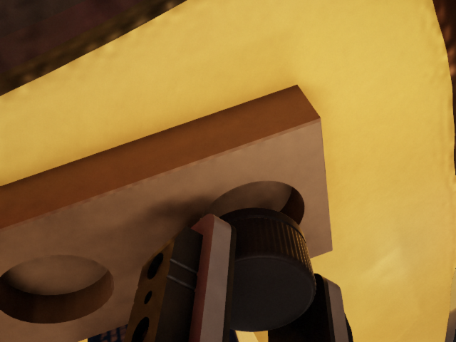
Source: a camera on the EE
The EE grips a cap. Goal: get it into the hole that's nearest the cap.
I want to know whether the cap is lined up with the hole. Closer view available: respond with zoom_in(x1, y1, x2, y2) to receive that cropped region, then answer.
zoom_in(130, 152, 320, 342)
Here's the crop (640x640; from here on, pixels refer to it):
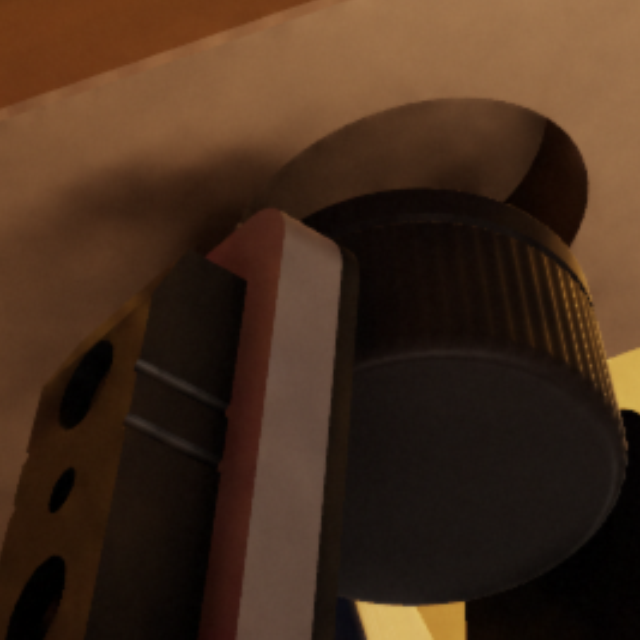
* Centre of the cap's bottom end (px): (408, 325)
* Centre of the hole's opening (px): (411, 237)
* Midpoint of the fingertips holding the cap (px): (416, 451)
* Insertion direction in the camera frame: [-0.26, -0.65, 0.71]
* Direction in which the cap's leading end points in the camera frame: [-0.05, -0.57, 0.82]
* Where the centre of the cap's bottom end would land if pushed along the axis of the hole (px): (383, 257)
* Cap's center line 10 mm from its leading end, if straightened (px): (446, 423)
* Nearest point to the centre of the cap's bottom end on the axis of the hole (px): (437, 304)
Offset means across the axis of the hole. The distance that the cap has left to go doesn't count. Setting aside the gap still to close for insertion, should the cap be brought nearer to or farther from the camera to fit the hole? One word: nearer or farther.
nearer
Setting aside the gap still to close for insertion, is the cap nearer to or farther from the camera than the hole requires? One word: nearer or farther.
farther
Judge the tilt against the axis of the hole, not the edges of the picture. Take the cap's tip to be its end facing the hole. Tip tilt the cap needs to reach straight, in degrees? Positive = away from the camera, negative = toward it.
-10°
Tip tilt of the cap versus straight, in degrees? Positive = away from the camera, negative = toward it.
+10°
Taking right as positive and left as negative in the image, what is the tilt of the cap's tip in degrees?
10°
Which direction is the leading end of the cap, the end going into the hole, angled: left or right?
right
